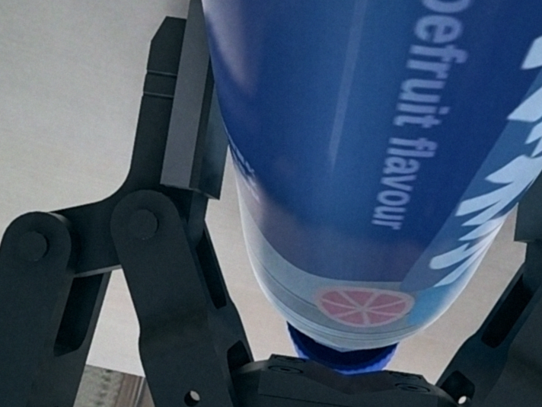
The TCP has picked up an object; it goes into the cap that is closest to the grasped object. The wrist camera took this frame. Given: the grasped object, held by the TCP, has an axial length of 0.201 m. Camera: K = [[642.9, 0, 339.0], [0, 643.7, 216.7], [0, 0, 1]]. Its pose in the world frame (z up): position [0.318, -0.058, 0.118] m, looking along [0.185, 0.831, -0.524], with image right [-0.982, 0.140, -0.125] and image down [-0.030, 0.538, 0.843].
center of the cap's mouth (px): x=346, y=312
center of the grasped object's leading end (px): x=347, y=301
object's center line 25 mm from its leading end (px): x=353, y=271
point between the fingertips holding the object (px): x=394, y=38
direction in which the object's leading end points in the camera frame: [-0.06, 0.48, 0.88]
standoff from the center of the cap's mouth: 2.8 mm
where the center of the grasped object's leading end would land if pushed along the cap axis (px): x=347, y=304

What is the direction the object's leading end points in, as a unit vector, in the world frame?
[0.21, 0.98, -0.05]

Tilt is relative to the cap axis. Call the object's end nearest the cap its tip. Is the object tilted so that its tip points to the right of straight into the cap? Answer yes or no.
no

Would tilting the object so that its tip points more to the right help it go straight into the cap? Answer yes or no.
yes

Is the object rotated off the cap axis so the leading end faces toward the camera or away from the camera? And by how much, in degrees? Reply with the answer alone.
away, 1 degree

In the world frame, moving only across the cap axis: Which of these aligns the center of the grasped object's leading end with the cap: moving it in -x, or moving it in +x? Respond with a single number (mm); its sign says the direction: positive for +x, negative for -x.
-0.1

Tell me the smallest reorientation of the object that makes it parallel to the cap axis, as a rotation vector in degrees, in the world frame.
[1, 0, 3]

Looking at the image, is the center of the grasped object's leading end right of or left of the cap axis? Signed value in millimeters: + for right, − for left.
0.2

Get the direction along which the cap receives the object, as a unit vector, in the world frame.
[0.15, 0.99, -0.03]

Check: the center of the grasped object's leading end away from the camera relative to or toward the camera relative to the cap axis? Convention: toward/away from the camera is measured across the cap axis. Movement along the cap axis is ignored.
away
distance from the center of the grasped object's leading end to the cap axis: 3.0 mm
